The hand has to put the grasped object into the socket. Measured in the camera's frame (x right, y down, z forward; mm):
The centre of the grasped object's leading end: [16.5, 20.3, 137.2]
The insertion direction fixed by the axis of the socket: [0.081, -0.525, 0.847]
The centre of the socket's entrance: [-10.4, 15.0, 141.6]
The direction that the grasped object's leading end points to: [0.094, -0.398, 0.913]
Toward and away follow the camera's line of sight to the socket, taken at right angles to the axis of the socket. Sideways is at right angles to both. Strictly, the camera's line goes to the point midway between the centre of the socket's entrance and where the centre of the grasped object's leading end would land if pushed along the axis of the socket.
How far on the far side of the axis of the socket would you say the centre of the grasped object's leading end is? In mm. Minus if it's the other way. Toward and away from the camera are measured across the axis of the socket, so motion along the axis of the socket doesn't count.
0.4
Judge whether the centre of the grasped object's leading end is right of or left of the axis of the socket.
Right
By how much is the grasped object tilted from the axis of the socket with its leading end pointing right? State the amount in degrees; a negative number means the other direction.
1
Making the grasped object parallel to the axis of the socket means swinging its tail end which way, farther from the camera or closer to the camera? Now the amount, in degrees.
Farther, 8°
